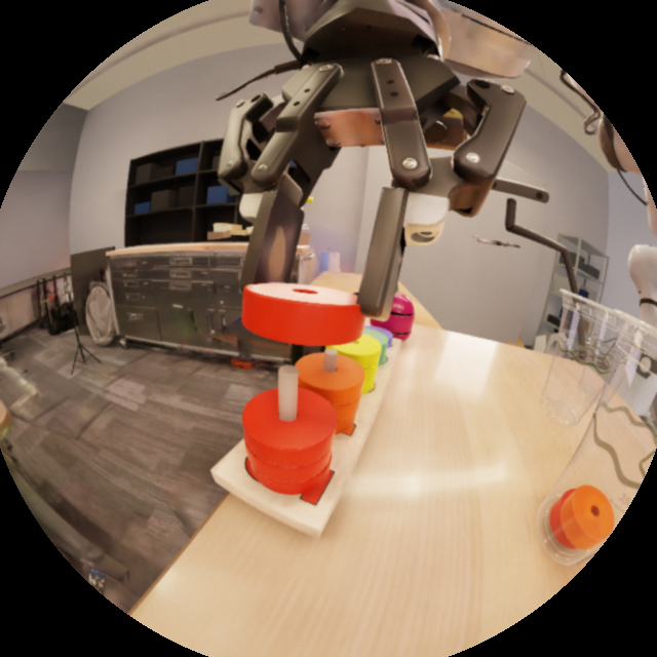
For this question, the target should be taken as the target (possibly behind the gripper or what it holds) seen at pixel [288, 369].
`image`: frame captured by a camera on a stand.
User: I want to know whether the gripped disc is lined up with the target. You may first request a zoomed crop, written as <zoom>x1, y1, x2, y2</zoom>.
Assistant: <zoom>200, 250, 380, 430</zoom>
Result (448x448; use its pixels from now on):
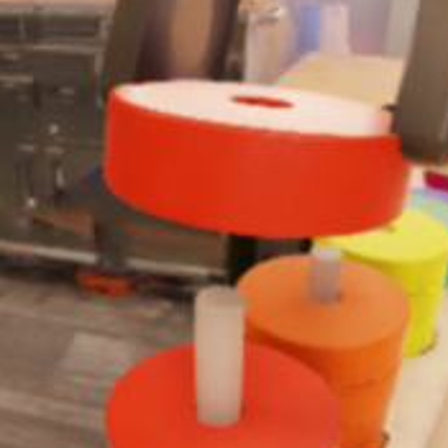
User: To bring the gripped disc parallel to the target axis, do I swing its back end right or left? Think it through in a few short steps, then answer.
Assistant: Leading end at (255, 184)
10 mm back along its center line: (264, 104)
If it were straight, that would be at (260, 105)
The difference has a component of 4.1 px right
At about 8.48 px/mm, that's 4.1 / 8.48 = 0.5 mm
Its back end leans asin(0.5 / 10) = 3° that way, so its leading end points left
Final answer: Left
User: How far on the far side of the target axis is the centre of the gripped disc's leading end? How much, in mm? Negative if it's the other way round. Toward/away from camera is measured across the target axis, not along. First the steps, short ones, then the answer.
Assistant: Leading end at (255, 184), target at (220, 296)
Gap along the axis ≈ 17.1 mm
Pushed straight on, it lands at (248, 303)
Its miss has a component of 5.9 px towards the camera
Scale that way ≈ 3.89 px/mm
Offset = 5.9 / 3.89 = 1.5 mm
Final answer: -1.5
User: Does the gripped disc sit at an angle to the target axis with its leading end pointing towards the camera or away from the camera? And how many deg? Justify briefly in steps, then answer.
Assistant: If it were straight, the gripped disc would be seen about 69° from end-on
It's seen about 74° from end-on
Its back end leans 74 - 69 = 5° away from the camera, so its leading end points towards the camera
Final answer: 5° towards
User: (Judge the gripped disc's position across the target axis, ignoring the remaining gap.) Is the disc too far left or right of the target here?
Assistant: right
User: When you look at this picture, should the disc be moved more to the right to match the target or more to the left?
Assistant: left
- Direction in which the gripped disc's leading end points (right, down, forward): [-0.14, 0.95, 0.27]
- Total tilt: 6°
